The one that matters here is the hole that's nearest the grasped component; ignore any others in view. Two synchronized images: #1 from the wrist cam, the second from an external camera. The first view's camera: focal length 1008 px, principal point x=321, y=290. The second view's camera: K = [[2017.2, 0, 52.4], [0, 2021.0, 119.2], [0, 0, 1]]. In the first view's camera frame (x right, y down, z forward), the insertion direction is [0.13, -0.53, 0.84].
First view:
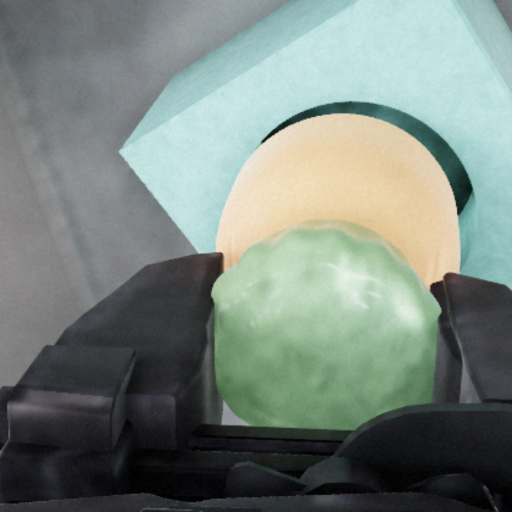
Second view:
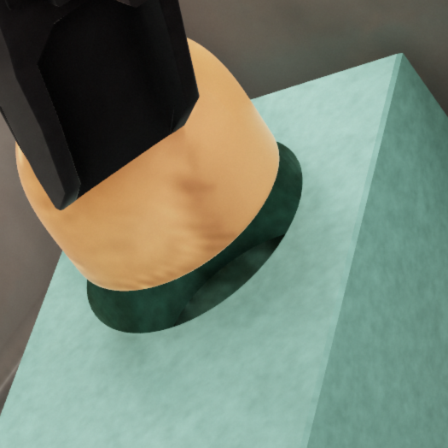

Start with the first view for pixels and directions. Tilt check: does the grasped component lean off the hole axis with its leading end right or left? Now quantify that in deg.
2° left

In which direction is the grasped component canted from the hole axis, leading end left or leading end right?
Left

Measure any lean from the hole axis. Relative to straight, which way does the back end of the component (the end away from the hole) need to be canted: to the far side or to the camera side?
Far side

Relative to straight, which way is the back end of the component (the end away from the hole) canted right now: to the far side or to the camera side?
Camera side

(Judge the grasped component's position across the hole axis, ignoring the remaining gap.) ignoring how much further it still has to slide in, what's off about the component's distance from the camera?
it's too close

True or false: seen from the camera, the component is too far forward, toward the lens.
True

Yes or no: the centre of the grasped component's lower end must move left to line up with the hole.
No

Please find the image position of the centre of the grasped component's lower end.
x=343, y=222

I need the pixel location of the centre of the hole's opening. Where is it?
x=356, y=216

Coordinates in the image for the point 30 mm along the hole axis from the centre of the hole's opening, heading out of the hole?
x=335, y=313

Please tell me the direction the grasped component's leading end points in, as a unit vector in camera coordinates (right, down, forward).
[0.09, -0.48, 0.87]

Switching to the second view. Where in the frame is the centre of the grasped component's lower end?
x=174, y=204

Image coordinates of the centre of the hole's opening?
x=191, y=232

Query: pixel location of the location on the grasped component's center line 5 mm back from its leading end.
x=159, y=182

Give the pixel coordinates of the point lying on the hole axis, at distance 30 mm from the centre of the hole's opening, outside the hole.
x=84, y=101

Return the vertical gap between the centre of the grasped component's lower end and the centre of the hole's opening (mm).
5

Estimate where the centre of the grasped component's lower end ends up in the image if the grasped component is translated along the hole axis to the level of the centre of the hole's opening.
x=191, y=224

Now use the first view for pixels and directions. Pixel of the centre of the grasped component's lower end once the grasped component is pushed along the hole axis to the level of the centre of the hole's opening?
x=346, y=209

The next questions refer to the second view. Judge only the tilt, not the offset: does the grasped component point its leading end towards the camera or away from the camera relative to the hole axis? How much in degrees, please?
1° away

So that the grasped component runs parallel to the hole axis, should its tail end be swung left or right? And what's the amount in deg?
4° left

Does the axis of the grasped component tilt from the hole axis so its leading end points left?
Yes
